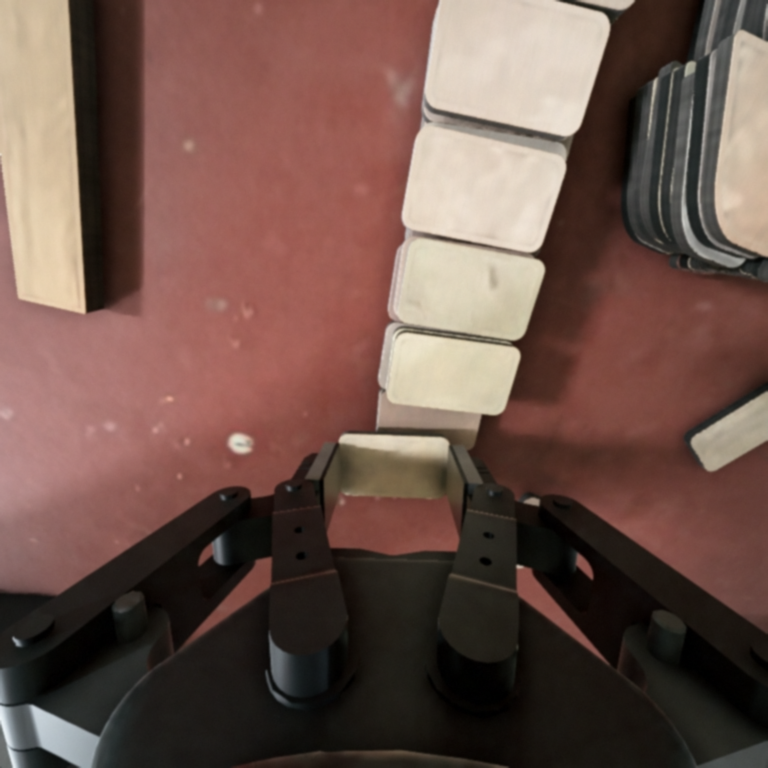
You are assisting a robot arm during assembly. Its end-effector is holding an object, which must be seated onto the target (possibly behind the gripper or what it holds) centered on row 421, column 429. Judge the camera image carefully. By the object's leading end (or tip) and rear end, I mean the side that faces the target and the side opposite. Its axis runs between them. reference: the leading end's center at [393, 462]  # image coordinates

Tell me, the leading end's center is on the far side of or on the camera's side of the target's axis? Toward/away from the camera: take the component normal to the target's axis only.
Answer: Far side

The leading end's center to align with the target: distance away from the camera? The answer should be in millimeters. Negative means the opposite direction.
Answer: -9.8

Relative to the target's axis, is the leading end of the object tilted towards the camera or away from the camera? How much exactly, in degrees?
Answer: Away, 11°

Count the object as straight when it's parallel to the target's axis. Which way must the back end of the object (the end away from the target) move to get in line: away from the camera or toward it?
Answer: Away from the camera

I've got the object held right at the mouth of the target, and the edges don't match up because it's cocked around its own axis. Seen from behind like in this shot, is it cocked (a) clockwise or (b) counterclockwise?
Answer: b

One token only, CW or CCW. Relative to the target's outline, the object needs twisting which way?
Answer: CW

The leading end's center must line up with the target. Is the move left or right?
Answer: Right

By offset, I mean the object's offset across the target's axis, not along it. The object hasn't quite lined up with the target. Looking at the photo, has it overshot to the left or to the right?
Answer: It has overshot to the left.
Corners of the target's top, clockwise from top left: [381, 388], [486, 397], [473, 452], [375, 444]
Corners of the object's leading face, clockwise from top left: [340, 430], [448, 434], [444, 493], [340, 489]
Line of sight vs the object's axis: 24°
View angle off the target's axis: 30°
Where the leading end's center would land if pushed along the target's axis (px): [391, 447]
